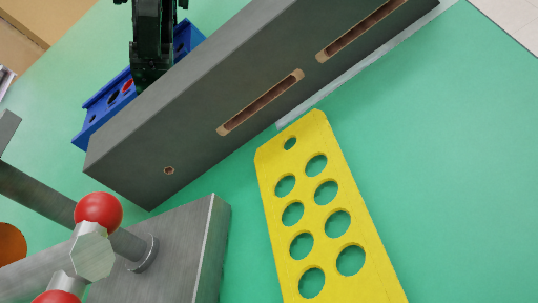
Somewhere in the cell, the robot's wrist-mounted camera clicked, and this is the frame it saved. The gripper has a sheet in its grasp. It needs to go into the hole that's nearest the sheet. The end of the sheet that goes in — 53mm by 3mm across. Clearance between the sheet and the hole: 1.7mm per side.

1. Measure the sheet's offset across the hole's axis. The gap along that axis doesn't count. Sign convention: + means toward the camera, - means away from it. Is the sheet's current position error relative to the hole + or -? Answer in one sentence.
The error is -.

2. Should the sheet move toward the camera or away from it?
toward

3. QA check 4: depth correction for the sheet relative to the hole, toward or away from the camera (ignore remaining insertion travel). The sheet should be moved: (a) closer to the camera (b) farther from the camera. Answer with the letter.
a

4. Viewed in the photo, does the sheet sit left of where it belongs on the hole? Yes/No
No

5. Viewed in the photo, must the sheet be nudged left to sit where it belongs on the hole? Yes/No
Yes
